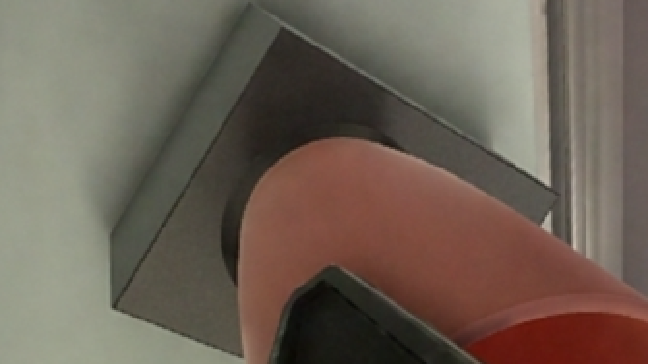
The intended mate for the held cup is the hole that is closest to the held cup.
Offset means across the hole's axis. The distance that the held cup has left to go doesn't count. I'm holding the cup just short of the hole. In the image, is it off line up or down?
up
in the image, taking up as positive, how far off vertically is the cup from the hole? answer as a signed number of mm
+12.4 mm
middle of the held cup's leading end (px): (330, 221)
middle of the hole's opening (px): (328, 226)
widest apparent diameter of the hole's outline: 218 px
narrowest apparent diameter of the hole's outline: 187 px
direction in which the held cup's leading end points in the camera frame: [-0.26, -0.30, 0.92]
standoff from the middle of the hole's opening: 20.8 mm
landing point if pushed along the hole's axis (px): (311, 194)
